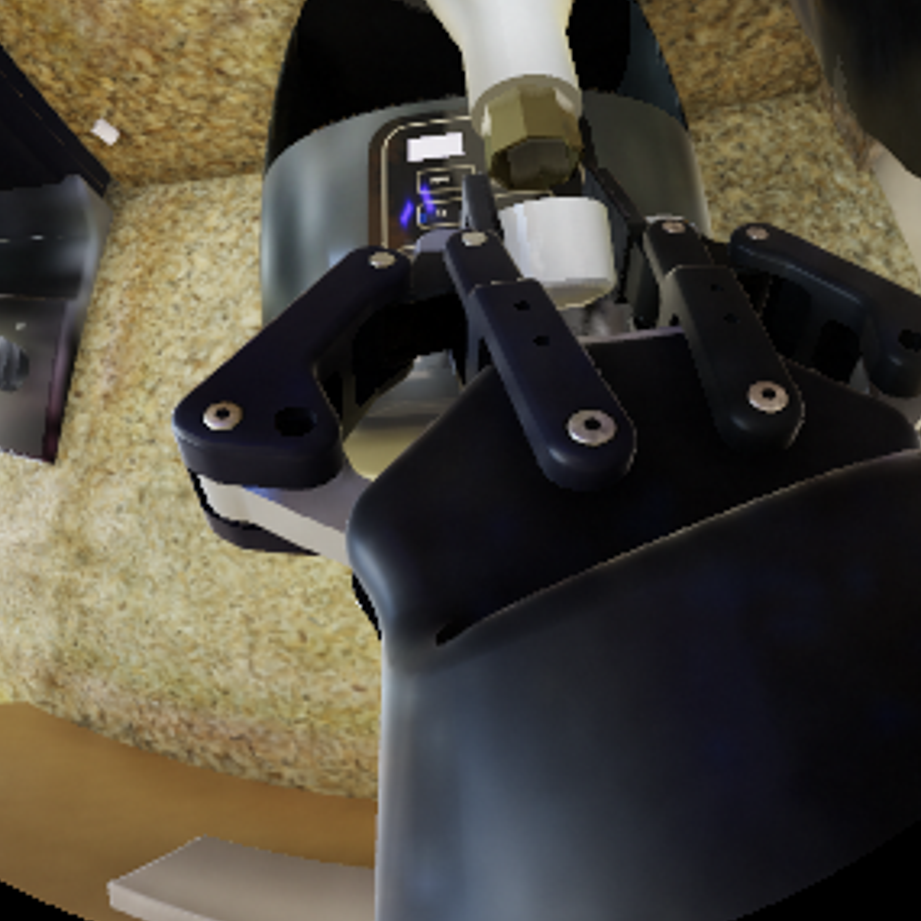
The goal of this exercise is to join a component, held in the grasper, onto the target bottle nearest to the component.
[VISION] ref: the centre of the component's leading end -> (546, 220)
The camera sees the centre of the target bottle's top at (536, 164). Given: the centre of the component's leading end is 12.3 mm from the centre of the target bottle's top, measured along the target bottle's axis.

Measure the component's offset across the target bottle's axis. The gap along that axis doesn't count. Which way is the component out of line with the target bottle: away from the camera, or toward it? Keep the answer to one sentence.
It is out of line away from the camera.
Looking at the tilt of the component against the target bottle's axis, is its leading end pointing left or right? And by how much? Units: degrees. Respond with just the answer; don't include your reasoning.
2 degrees right
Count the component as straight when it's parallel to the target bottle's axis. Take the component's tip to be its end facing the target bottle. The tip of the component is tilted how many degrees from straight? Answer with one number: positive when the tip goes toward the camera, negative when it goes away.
+11°
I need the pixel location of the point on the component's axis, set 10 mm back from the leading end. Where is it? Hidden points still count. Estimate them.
(551, 258)
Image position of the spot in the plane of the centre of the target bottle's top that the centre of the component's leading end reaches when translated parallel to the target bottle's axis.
(540, 180)
